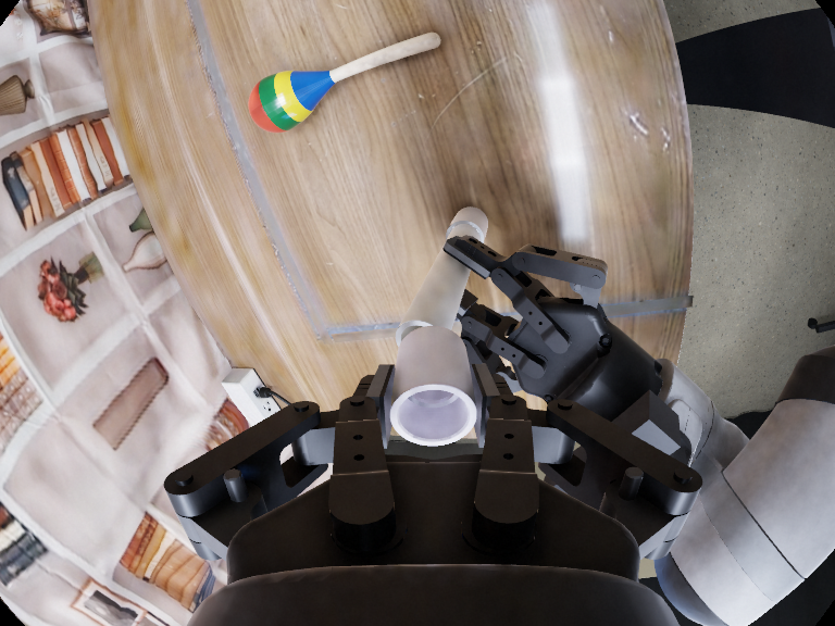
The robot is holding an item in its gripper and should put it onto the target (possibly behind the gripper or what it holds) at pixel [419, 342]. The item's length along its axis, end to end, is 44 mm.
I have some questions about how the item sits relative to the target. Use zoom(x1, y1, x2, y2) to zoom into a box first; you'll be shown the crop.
zoom(360, 310, 520, 470)
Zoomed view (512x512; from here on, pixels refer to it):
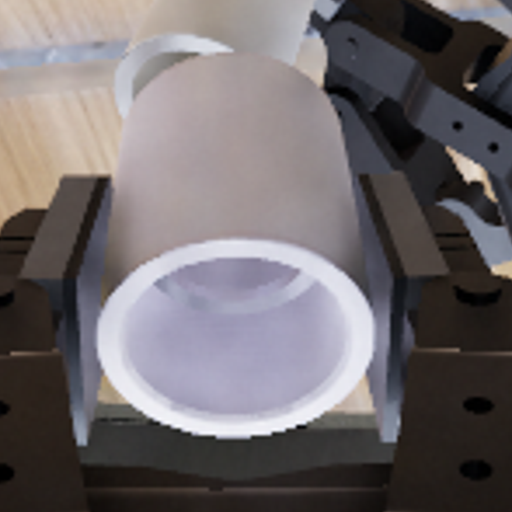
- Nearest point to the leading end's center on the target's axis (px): (176,140)
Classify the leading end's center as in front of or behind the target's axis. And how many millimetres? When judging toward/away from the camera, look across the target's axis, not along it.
In front, 3.1 mm
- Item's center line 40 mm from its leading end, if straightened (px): (155,345)
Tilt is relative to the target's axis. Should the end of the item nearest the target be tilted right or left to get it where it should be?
right
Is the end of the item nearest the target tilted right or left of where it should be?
left
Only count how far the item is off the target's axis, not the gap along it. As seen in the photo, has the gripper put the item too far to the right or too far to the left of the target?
It has put it too far to the right.
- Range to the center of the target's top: 18.0 cm
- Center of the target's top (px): (191,104)
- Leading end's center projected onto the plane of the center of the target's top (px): (245,110)
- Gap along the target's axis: 9.1 mm
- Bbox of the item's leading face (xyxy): [120, 50, 341, 233]
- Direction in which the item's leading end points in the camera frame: [0.02, -0.45, 0.89]
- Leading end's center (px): (231,146)
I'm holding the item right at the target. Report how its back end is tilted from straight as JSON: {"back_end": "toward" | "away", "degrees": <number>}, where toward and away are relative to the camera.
{"back_end": "toward", "degrees": 12}
